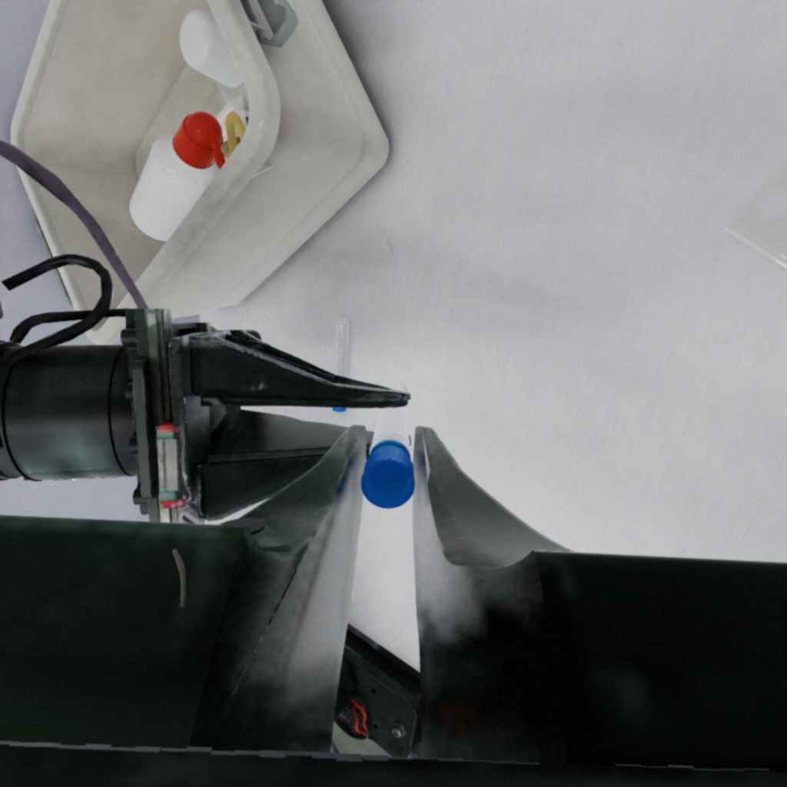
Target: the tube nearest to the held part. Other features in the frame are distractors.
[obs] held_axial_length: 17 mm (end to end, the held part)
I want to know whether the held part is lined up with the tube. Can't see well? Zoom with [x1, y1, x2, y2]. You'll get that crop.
[340, 390, 450, 500]
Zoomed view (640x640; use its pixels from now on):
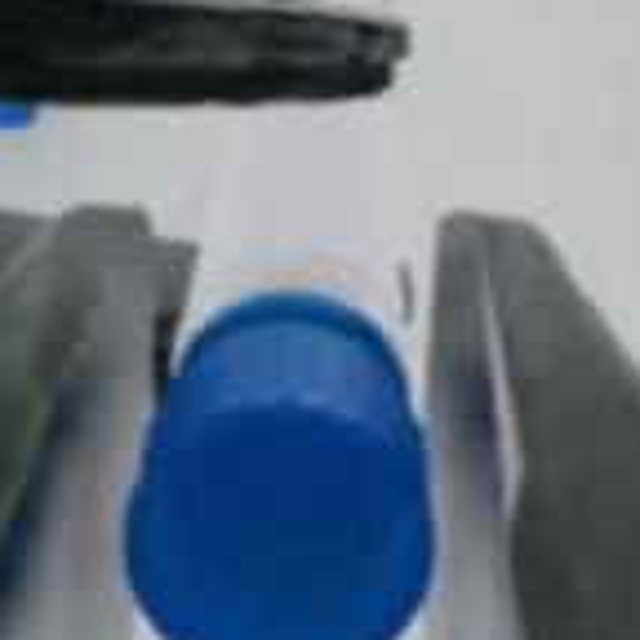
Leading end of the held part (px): (291, 389)
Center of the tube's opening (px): (290, 369)
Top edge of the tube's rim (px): (290, 259)
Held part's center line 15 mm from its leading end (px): (279, 530)

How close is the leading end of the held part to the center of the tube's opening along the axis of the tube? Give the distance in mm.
Hard to tell from nearly end-on: about 10 to 26 mm. A side view would settle it.
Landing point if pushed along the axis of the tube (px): (297, 320)

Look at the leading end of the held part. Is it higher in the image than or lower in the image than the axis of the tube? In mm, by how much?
Higher, 3 mm

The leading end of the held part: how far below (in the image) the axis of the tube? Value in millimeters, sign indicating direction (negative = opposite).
-3

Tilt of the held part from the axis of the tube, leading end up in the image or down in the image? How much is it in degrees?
Up, 8°

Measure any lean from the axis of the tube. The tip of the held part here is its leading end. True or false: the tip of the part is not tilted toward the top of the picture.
False
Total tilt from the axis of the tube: 8°
